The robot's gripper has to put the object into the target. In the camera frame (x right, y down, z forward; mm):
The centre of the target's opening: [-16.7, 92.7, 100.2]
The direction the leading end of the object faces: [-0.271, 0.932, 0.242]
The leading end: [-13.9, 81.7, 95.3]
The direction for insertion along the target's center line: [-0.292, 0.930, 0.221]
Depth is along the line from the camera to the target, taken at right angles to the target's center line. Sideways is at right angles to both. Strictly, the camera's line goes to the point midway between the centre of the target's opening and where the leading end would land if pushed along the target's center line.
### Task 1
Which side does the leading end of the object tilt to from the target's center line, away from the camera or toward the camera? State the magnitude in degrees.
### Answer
Away, 1°
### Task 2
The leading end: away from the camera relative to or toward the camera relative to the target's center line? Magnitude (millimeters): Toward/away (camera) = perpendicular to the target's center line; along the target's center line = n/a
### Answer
Toward, 2 mm
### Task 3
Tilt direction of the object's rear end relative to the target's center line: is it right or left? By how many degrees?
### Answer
Left, 1°
